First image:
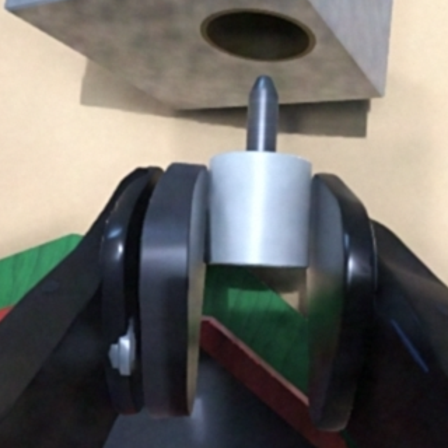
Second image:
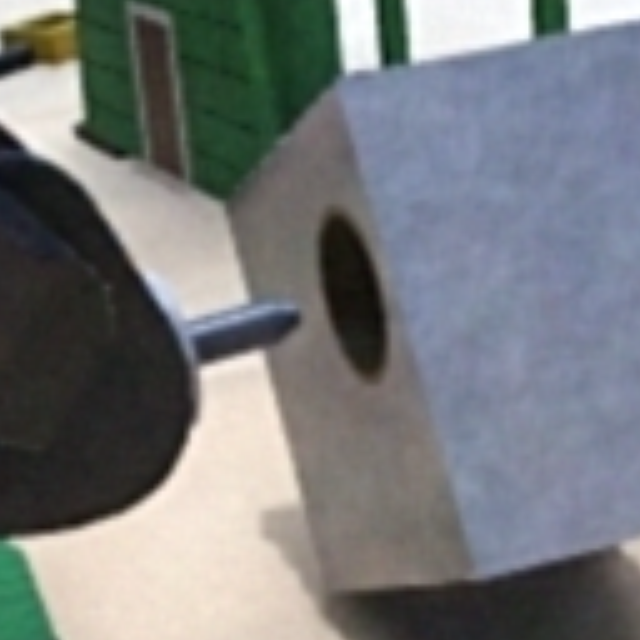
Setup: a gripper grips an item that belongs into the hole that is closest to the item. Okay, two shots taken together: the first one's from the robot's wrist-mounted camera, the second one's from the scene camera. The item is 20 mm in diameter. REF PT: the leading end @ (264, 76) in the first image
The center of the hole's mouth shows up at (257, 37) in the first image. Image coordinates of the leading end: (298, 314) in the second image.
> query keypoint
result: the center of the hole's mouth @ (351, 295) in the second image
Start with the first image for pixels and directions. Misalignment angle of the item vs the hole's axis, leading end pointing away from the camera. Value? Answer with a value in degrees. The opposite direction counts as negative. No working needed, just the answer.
-2
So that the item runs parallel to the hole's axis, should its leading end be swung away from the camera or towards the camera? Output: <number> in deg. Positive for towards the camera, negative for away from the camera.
-2
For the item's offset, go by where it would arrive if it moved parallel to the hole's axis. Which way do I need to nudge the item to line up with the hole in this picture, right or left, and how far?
Left, 2.4 mm
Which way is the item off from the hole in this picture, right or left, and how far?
Right, 2.4 mm
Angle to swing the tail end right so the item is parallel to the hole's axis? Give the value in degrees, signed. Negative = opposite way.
-5
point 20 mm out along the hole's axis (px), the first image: (245, 132)
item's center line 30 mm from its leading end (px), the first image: (257, 226)
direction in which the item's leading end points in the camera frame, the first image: [0.05, -0.99, 0.16]
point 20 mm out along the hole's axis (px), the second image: (203, 328)
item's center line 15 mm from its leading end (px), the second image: (188, 346)
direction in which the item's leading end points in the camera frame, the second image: [0.94, -0.24, 0.25]
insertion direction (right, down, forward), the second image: [0.96, -0.19, 0.19]
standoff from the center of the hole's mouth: 8.2 mm
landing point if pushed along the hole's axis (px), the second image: (358, 301)
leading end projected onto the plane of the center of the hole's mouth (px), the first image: (269, 39)
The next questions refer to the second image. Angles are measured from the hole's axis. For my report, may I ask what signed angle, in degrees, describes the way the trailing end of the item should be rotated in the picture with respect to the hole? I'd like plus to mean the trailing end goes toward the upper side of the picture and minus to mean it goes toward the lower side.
+3°
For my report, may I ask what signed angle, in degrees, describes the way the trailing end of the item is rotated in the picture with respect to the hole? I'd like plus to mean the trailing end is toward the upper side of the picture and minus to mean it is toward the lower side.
-3°
